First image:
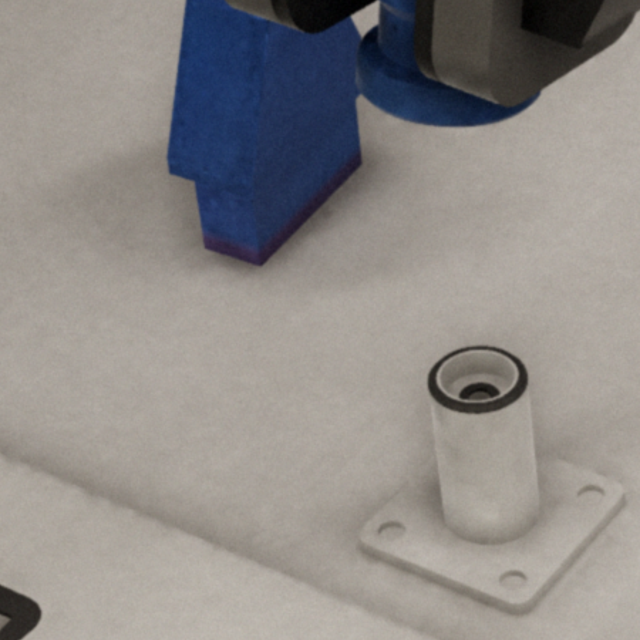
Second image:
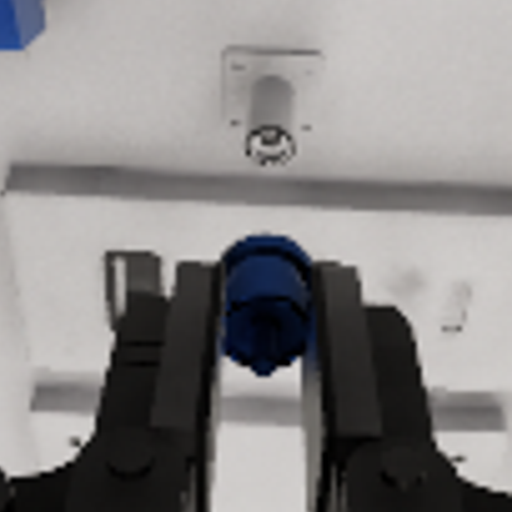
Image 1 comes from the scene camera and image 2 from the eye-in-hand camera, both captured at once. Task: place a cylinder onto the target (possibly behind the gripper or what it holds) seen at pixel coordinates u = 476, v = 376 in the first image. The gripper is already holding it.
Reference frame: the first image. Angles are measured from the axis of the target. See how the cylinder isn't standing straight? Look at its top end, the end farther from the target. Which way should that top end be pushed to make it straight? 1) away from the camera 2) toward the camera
2
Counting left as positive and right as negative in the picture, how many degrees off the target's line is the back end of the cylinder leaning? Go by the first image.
-6.9°
